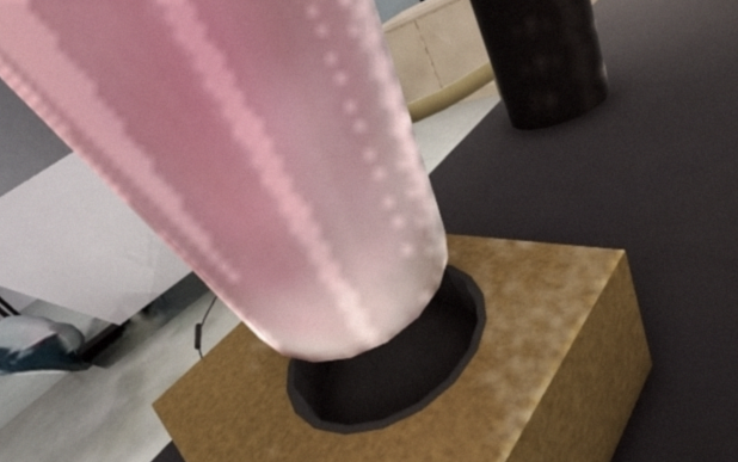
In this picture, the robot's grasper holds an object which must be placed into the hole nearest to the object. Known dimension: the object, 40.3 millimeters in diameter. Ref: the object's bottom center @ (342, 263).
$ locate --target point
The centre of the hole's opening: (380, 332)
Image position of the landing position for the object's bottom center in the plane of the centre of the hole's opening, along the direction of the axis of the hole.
(381, 325)
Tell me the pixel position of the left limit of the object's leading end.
(250, 320)
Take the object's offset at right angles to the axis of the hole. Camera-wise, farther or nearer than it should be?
Farther
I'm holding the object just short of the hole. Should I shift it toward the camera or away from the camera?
I should shift it toward the camera.
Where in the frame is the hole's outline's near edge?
(421, 400)
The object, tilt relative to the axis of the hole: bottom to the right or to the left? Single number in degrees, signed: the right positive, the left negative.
-1
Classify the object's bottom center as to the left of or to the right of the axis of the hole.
Right
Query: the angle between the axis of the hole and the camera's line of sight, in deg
52°
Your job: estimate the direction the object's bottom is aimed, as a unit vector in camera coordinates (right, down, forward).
[0.32, 0.66, 0.68]
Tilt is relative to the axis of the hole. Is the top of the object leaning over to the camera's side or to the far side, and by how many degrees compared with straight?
To the camera's side, 17 degrees.
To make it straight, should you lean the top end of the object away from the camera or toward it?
away
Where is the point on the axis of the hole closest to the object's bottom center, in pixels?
(340, 270)
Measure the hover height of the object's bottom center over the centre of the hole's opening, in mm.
17.4 mm
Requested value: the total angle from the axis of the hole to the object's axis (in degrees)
17°
